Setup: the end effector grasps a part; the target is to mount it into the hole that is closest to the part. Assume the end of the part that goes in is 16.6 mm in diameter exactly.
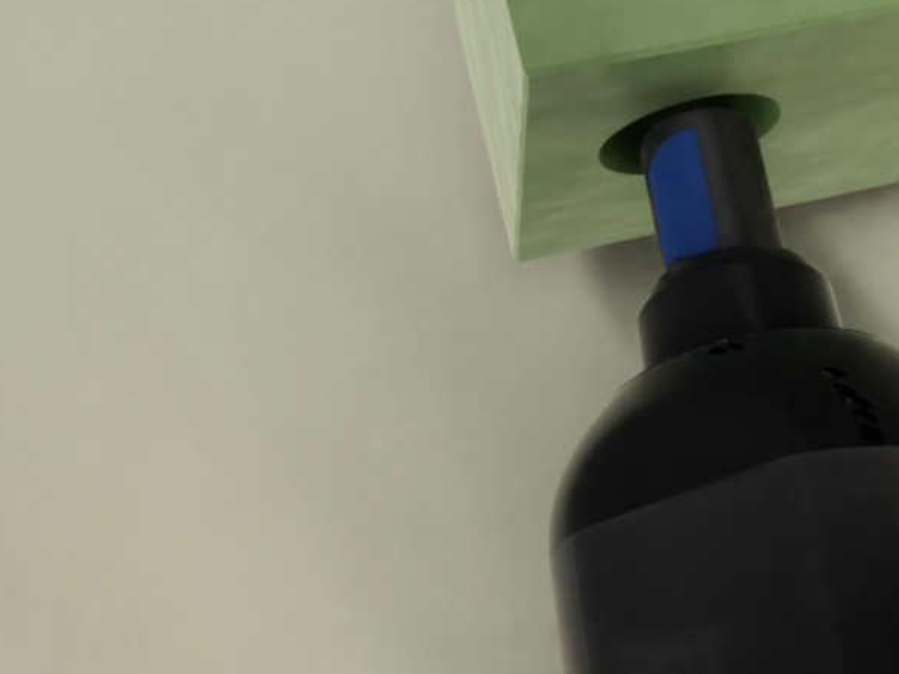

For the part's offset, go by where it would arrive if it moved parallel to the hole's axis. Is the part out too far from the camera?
No

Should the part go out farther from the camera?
Yes

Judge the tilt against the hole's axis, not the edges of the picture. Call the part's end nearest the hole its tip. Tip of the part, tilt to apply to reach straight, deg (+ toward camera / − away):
12°

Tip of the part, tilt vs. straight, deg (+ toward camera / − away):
-12°

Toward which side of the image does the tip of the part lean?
Right

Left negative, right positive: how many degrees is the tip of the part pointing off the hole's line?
3°

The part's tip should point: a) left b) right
a
